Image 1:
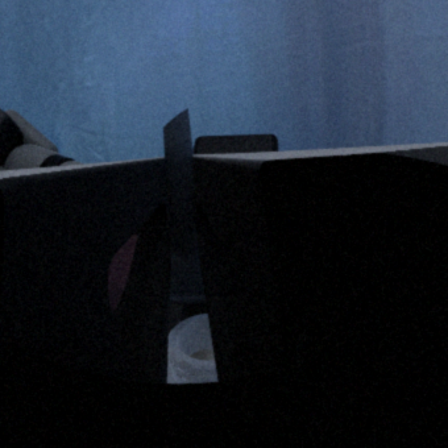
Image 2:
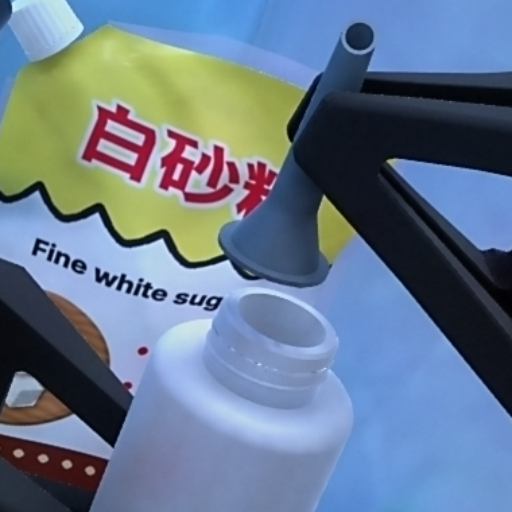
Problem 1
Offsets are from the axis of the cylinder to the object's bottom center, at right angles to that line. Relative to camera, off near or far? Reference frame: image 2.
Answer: Near
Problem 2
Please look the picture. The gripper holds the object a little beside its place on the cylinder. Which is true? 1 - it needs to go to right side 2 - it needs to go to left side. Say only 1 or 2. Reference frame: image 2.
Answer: 1
